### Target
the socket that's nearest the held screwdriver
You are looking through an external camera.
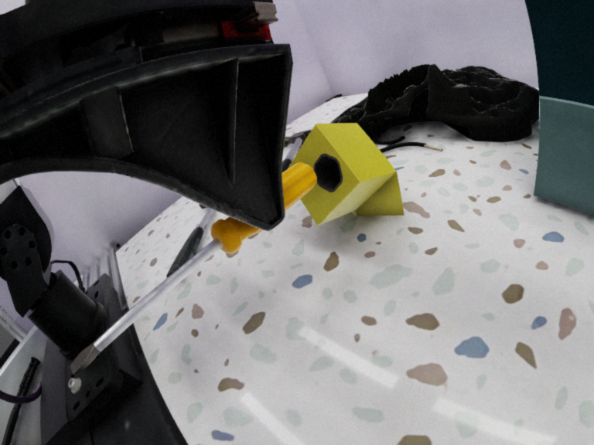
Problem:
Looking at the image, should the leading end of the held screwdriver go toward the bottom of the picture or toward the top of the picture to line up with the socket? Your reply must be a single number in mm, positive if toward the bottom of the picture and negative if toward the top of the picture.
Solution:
2.0

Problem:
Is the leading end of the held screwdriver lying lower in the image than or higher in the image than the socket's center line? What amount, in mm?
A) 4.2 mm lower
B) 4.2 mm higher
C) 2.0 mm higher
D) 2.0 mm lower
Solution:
C

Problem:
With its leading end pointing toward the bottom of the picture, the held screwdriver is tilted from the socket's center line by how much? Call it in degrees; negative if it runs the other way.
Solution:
-18

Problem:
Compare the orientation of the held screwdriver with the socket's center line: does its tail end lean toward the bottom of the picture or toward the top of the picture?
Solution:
down

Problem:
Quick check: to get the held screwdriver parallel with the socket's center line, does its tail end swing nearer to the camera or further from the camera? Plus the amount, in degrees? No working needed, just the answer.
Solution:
3° further

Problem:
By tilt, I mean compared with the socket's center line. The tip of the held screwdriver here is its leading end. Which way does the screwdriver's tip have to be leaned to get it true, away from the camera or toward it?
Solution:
Toward
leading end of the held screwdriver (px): x=306, y=174
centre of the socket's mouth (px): x=327, y=173
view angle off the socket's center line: 44°
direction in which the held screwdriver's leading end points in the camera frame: [0.61, -0.56, 0.55]
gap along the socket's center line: 17.7 mm
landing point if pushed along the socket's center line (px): x=326, y=170
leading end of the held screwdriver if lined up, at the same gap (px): x=307, y=177
